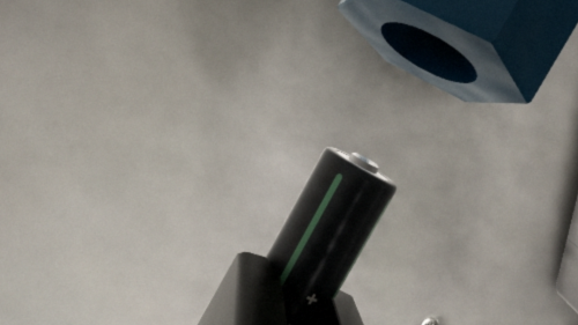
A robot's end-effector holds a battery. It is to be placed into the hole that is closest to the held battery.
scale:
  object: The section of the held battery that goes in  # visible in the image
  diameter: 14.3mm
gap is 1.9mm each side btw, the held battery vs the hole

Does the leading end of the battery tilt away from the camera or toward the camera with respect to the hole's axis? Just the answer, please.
Toward

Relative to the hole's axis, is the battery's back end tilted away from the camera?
Yes

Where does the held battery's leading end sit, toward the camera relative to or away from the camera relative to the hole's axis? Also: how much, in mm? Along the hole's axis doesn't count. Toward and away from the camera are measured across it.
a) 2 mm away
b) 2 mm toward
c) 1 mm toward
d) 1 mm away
a

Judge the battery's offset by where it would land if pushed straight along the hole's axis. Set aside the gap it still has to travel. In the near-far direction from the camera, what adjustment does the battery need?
Move it nearer the camera.

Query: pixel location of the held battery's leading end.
[366, 158]

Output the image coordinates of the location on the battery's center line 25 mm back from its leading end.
[296, 280]

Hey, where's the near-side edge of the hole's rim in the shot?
[437, 37]

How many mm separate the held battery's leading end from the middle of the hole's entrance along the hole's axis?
20 mm

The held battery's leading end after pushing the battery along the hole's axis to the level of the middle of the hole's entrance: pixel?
[426, 57]
